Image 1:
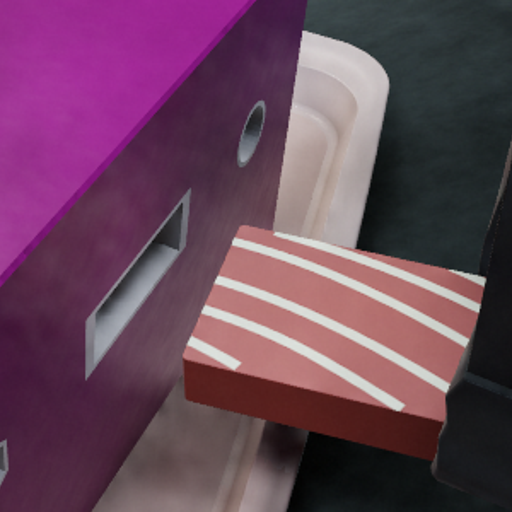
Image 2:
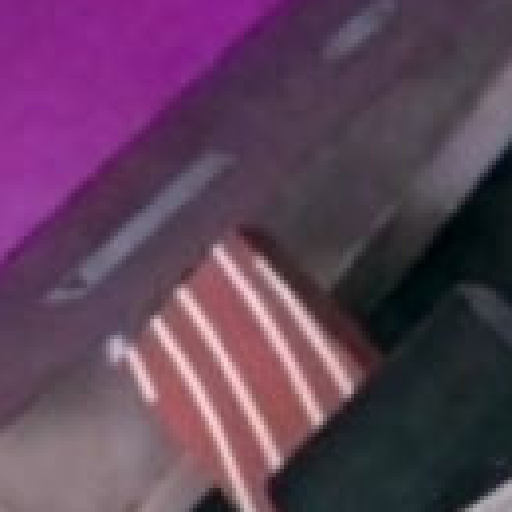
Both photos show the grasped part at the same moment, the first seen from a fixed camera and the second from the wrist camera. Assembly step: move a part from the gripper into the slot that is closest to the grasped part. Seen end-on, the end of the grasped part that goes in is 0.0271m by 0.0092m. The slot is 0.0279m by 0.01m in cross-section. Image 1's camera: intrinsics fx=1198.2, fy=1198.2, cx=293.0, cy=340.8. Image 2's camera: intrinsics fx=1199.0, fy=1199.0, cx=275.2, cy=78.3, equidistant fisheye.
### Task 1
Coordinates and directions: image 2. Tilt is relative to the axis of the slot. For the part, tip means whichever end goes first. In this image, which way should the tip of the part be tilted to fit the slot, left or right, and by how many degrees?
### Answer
Right, 3 degrees
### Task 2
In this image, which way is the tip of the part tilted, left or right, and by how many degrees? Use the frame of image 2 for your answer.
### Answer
Left, 3 degrees
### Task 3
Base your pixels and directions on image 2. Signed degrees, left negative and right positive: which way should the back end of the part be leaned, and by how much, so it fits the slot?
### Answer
-3°
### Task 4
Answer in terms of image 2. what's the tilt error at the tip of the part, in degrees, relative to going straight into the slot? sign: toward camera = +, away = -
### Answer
-6°
